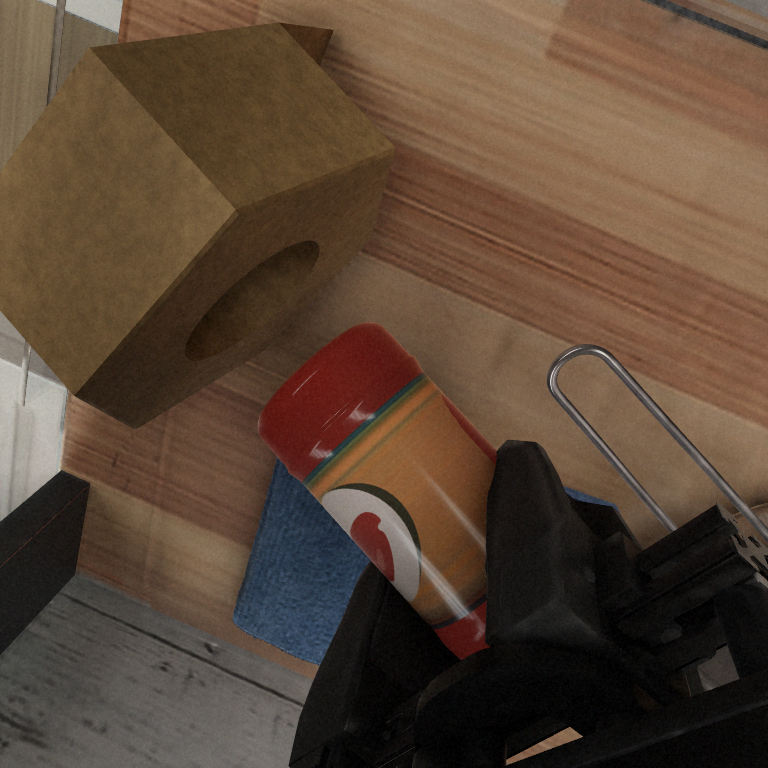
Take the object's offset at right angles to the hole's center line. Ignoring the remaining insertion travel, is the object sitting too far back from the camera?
No.
